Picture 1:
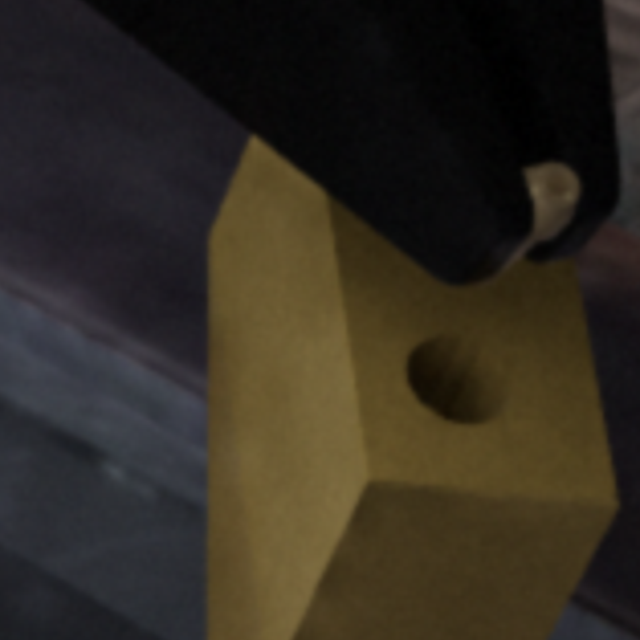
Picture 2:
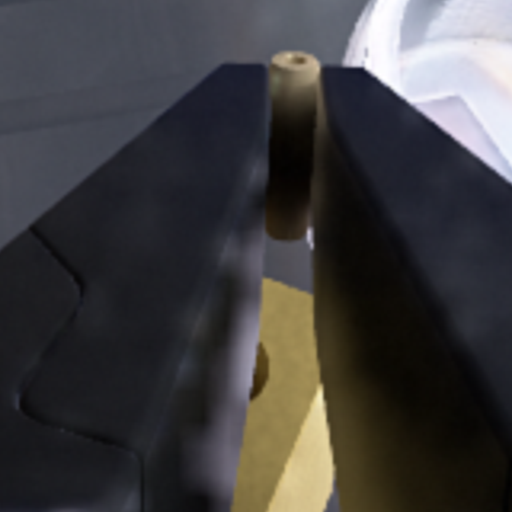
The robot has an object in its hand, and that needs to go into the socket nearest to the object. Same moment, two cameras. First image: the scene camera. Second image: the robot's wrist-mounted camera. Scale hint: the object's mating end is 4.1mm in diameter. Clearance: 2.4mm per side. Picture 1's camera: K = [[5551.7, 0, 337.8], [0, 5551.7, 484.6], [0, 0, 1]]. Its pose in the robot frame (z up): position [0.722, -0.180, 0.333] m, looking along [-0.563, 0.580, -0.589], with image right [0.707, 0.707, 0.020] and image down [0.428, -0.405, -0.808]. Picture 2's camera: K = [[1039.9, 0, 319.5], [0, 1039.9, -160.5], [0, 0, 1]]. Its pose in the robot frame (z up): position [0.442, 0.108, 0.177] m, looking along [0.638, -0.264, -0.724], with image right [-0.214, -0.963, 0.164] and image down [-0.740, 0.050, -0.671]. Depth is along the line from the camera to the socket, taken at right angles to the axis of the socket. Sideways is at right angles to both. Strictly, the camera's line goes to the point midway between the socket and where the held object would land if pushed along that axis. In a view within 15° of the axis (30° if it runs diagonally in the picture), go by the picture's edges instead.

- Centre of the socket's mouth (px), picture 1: (459, 380)
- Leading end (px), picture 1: (472, 265)
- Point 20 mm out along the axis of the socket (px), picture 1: (534, 226)
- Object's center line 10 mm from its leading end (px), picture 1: (527, 213)
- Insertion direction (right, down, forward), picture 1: [-0.28, 0.59, 0.76]
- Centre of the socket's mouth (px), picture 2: (220, 366)
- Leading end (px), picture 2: (286, 230)
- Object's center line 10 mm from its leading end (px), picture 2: (291, 121)
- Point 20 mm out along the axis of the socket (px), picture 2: (228, 206)
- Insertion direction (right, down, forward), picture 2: [-0.07, 0.90, 0.44]
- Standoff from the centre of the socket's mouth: 17.2 mm
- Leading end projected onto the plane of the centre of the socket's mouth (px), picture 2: (275, 365)
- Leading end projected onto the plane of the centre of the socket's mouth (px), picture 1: (409, 397)
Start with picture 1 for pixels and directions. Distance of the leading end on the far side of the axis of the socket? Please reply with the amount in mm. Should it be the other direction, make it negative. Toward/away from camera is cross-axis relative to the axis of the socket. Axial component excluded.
-4.1
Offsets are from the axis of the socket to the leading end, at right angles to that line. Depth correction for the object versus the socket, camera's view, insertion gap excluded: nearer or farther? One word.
farther
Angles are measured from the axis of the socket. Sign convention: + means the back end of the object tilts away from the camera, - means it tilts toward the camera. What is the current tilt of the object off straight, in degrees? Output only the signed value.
-10
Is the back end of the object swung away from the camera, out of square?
No
